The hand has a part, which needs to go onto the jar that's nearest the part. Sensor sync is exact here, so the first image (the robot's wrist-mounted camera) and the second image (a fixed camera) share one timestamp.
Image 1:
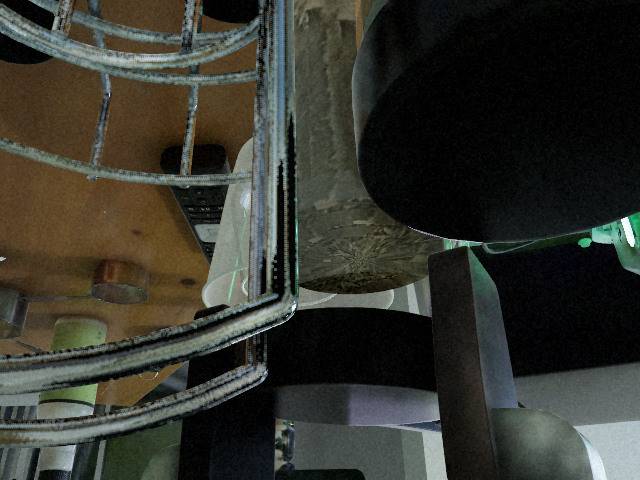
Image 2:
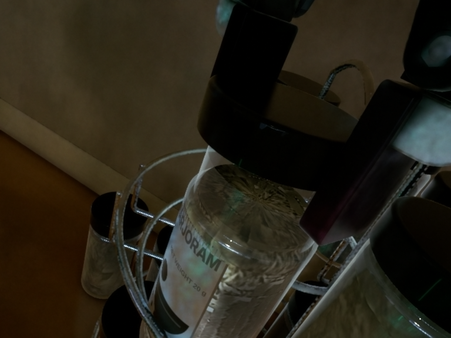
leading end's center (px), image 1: [350, 344]
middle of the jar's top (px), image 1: [358, 260]
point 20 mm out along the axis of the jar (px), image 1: [364, 352]
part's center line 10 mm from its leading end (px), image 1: [349, 395]
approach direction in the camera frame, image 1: [-0.03, -0.88, 0.47]
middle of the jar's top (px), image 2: [258, 199]
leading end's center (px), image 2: [274, 144]
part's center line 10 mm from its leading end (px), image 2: [288, 111]
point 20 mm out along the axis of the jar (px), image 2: [286, 143]
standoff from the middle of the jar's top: 17.7 mm
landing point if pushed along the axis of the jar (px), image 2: [251, 193]
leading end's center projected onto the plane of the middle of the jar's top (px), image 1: [346, 264]
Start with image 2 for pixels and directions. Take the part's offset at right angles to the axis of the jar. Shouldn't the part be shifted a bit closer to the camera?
Yes
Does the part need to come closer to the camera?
Yes.
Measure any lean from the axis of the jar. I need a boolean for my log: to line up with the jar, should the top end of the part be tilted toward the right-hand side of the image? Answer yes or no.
yes
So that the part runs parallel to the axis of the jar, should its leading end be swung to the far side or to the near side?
far side
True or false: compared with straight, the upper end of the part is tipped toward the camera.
False
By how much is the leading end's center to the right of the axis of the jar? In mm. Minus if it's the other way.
-2.8
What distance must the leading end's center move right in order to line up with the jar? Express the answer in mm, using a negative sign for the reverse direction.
+2.8
